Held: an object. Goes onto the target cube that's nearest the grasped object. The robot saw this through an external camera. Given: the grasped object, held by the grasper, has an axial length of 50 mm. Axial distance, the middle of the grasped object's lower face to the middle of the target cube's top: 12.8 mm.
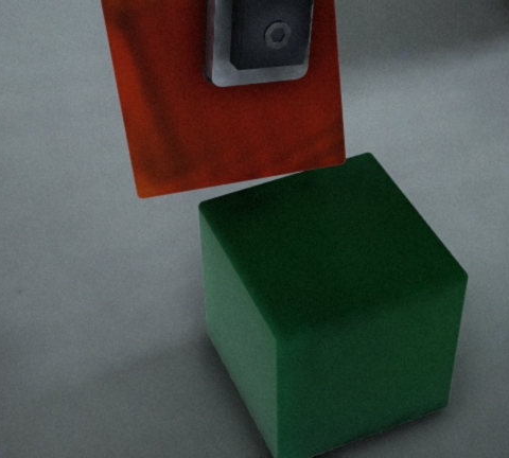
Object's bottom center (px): (228, 135)
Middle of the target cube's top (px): (328, 236)
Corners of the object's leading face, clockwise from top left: (124, 108), (306, 78), (347, 165), (138, 201)
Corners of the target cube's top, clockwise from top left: (195, 200), (371, 147), (472, 275), (278, 340)
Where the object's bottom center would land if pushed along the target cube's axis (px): (230, 174)
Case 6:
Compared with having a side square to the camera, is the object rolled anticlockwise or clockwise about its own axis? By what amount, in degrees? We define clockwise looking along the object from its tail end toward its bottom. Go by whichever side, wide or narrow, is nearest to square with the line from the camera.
Anticlockwise, 4 degrees
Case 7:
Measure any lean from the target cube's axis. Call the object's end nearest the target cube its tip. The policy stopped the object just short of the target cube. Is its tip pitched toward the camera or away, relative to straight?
Its tip is pitched toward the camera.
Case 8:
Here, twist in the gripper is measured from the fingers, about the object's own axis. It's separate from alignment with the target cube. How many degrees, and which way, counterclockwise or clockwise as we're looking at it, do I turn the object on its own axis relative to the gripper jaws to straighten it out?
12 degrees counterclockwise
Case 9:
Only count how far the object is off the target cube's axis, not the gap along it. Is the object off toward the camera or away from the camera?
away from the camera
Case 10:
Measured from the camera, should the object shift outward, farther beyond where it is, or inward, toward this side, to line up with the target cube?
Inward
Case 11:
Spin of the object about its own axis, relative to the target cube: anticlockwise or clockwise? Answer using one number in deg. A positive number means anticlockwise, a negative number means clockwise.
-13
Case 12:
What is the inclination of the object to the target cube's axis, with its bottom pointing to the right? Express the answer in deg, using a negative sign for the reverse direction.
5
